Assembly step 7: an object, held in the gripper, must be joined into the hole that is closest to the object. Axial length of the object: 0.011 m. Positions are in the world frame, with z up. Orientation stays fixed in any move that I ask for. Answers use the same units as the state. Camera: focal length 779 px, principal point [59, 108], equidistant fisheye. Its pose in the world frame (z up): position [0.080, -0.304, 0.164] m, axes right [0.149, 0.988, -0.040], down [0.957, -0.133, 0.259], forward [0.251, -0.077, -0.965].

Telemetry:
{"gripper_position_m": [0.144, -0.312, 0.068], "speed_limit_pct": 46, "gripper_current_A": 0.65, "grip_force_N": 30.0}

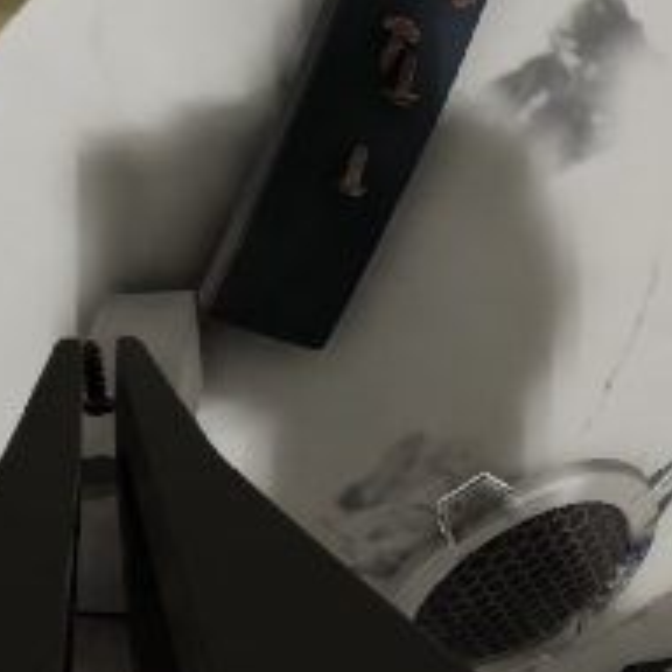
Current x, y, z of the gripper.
[0.144, -0.312, 0.068]
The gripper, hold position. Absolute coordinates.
[0.144, -0.312, 0.068]
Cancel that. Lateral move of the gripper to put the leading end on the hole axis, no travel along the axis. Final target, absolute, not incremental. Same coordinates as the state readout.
[0.144, -0.315, 0.061]
